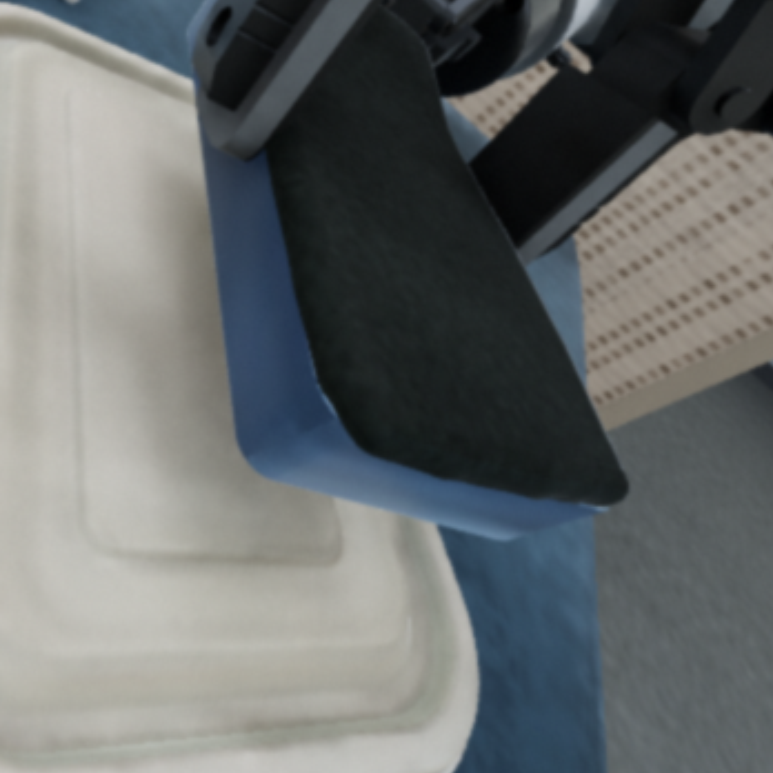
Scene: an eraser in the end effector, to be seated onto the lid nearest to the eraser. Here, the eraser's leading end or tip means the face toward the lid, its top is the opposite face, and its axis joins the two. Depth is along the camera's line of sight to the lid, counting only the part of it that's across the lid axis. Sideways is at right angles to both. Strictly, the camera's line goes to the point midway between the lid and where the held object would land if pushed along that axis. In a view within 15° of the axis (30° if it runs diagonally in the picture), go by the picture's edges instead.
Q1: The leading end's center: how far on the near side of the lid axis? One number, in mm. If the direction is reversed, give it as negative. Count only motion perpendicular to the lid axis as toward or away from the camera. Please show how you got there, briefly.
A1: Leading end at (315, 229), lid at (186, 280)
Gap along the axis ≈ 30.7 mm
Pushed straight on, it lands at (221, 312)
Its miss has a component of 3.0 px to the far side
Scale that way ≈ 2.8 px/mm
Offset = 3.0 / 2.8 = 1.1 mm
Answer: -1.1
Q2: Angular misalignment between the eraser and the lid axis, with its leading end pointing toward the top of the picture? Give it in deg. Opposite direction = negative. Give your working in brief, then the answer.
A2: Leading end at (315, 229)
20 mm back along its center line: (394, 161)
If it were straight, that would be at (393, 159)
The difference has a component of 2.0 px toward the bottom of the picture
At about 5.89 px/mm, that's 2.0 / 5.89 = 0.3 mm
Its top leans asin(0.3 / 20) = 1° that way, so its leading end points toward the top of the picture
Answer: +1
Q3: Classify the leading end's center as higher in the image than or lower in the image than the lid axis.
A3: Lower
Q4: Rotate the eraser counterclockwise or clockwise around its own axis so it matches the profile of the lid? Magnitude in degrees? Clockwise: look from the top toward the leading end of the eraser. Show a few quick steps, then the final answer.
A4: Across its leading end, its midline runs from (201, 176) to (412, 274)
Matched to the lid, that would run from (202, 186) to (409, 265)
So it's rolled about 5° clockwise
Answer: Counterclockwise, 5°
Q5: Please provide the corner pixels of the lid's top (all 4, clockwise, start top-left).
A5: (65, 77), (238, 148), (359, 568), (82, 547)
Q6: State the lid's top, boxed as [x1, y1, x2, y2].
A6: [65, 77, 359, 568]
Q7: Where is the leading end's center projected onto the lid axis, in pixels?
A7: (274, 192)
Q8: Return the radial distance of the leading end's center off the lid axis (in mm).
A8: 10.6 mm
